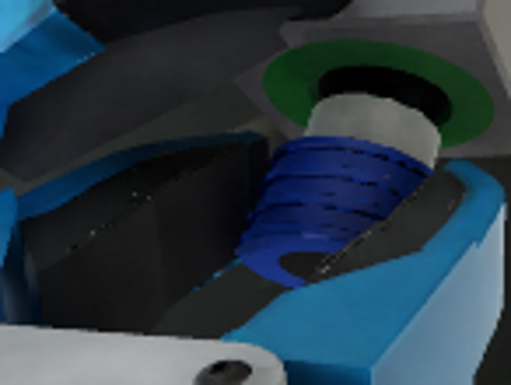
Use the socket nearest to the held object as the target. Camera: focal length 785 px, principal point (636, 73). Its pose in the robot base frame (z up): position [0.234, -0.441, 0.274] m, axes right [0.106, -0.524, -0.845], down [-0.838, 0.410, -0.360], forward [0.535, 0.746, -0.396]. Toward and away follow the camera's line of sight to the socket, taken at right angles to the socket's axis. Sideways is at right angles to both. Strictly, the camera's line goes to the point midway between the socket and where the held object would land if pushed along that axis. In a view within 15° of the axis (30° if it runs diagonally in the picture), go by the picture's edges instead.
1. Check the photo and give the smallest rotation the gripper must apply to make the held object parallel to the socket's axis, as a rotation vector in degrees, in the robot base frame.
[0, -6, 1]

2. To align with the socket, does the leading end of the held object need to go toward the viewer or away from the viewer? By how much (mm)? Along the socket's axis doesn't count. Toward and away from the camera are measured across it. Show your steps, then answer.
Leading end at (378, 125), socket at (382, 101)
Gap along the axis ≈ 7.1 mm
Pushed straight in, it lands at (382, 101)
Its miss has a component of 0.2 px toward the viewer
Scale that way ≈ 1.84 px/mm
Offset = 0.2 / 1.84 = 0.1 mm
Answer: away, 0.1 mm

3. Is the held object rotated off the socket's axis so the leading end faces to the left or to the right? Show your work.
Leading end at (378, 125)
30 mm back along its center line: (344, 234)
If it were straight, that would be at (358, 237)
The difference has a component of 14.3 px to the left
At about 4.47 px/mm, that's 14.3 / 4.47 = 3.2 mm
Its back end leans asin(3.2 / 30) = 6° that way, so its leading end points to the right
Answer: right

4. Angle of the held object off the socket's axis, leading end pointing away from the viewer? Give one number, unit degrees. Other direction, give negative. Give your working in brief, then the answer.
If it were straight, the held object would be seen about 63° from end-on
It's seen about 63° from end-on
Its back end leans 63 - 63 = 0°
Answer: 0

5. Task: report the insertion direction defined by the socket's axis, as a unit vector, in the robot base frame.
[0.99, 0.06, 0.11]

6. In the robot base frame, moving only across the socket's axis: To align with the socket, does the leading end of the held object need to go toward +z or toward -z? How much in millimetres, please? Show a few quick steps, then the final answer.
Move to the right ≈ -0.1 mm, along [0.12, -0.20, -0.97]
Move away from the viewer ≈ 0.1 mm, along [-0.03, 0.98, -0.21]
z: -0.1 × -0.97 + 0.1 × -0.21 = 0.1 mm
Answer: +z, 0.1 mm

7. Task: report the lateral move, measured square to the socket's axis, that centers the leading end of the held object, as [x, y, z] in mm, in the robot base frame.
[0.0, 0.2, 0.1]

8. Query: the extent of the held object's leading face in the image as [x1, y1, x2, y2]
[313, 91, 440, 155]

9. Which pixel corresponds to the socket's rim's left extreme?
(311, 91)

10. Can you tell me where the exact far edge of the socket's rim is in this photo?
(376, 131)

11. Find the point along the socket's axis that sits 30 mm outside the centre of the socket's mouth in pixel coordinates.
(362, 209)

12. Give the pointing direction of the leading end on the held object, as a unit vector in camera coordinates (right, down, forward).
[0.08, -0.82, 0.57]

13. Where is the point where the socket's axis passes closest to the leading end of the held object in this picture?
(377, 125)

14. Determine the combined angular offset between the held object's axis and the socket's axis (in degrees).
6 degrees
